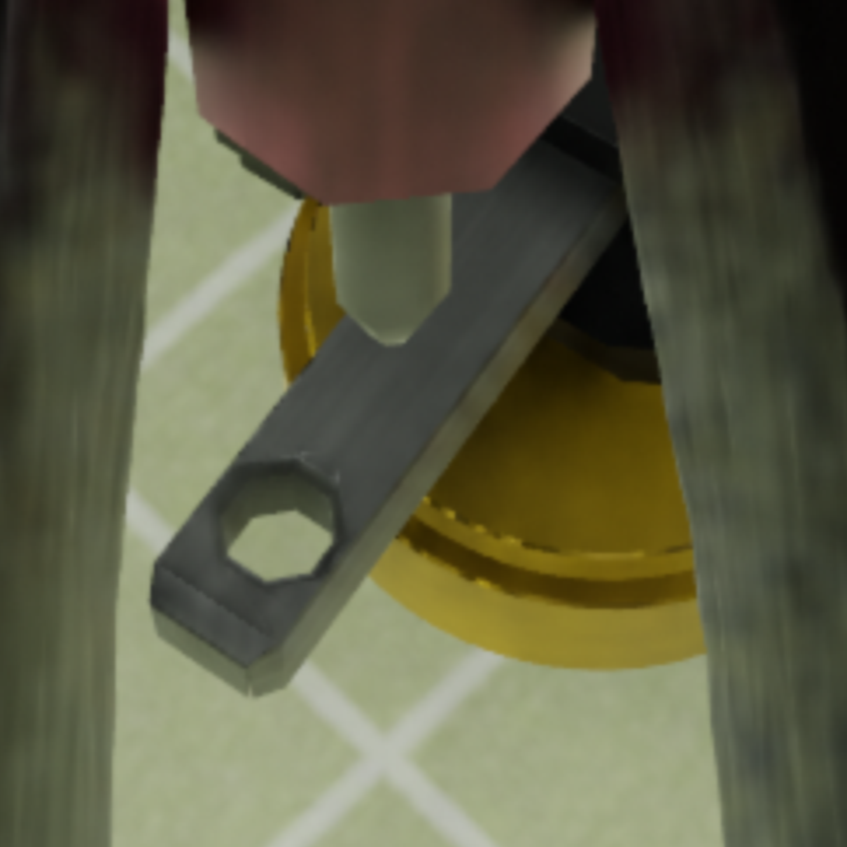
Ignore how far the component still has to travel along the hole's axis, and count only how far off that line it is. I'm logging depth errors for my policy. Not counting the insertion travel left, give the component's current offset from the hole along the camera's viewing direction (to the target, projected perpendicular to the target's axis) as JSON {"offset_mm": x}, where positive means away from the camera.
{"offset_mm": -6.7}
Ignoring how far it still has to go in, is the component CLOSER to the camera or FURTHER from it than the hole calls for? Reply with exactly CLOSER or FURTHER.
CLOSER
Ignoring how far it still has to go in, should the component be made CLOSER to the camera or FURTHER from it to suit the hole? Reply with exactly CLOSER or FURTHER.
FURTHER
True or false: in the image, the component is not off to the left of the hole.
True
